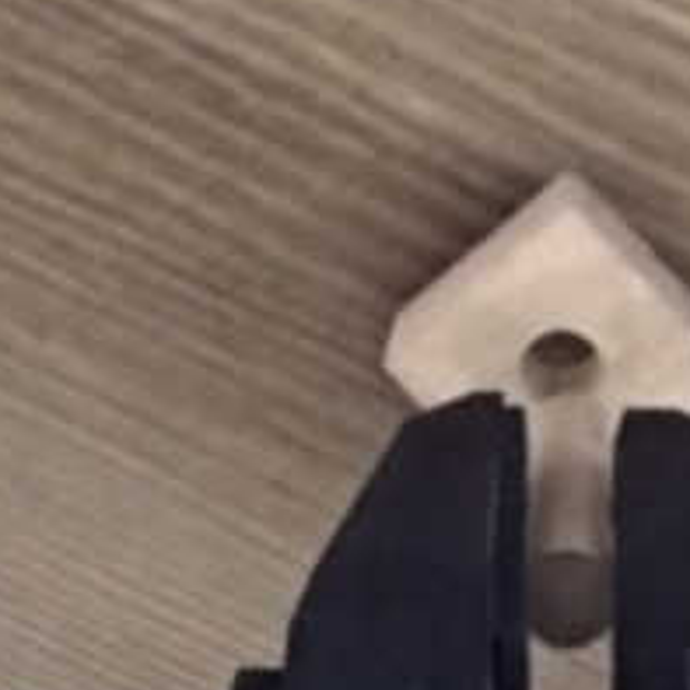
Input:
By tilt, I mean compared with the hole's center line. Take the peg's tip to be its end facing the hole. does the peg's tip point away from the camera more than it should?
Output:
yes
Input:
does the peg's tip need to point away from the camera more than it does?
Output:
no
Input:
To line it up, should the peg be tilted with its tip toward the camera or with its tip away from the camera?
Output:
Tilt it 5° with its tip toward the camera.
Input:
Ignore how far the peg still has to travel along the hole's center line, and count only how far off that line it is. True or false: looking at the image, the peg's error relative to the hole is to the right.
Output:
True
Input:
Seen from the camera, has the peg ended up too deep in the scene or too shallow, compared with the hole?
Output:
Too deep
